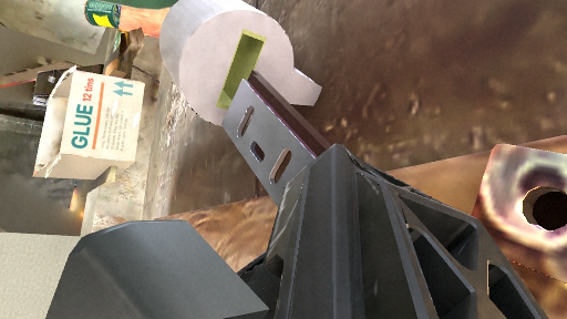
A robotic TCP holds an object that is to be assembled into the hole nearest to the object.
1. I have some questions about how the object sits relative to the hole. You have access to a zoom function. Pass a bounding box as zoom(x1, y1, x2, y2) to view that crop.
zoom(150, 10, 370, 230)
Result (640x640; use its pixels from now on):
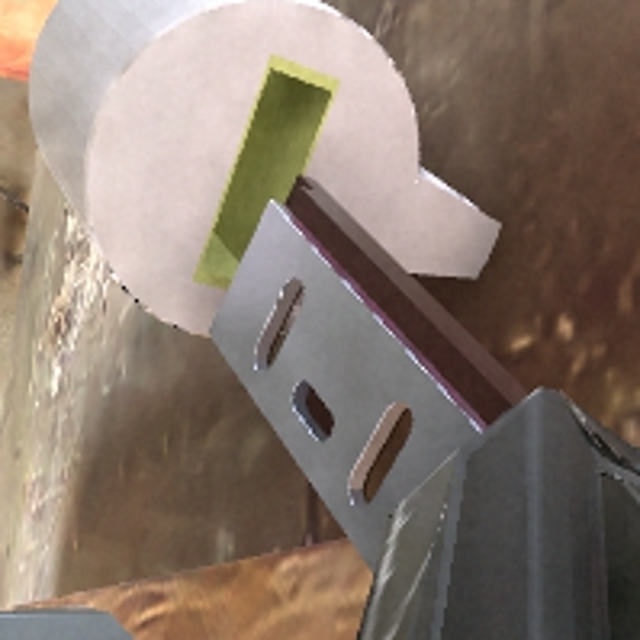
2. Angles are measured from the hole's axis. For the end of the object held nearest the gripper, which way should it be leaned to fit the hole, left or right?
left
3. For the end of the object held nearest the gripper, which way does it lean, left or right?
right
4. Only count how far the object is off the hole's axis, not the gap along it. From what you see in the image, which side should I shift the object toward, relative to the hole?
The right
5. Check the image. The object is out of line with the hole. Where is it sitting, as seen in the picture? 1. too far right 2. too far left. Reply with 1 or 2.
2
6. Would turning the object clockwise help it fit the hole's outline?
No.
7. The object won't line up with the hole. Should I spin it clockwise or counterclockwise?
Spin it 2.4° counterclockwise.
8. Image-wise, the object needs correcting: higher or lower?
Higher
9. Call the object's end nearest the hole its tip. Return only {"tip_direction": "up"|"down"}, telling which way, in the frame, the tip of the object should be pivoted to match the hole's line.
{"tip_direction": "down"}
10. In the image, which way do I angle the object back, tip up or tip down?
Tip down
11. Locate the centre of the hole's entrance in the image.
(263, 182)
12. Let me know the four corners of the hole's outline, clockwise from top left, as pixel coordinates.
(270, 68), (332, 91), (257, 285), (197, 270)
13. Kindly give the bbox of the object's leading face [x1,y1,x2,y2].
[208, 175, 312, 338]
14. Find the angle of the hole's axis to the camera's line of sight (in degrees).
27.2
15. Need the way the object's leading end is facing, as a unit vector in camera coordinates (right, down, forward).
[-0.47, -0.58, 0.67]
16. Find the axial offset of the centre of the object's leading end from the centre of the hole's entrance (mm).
10.4
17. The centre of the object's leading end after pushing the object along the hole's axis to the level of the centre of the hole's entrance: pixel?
(233, 227)
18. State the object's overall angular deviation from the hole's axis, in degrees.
6.9
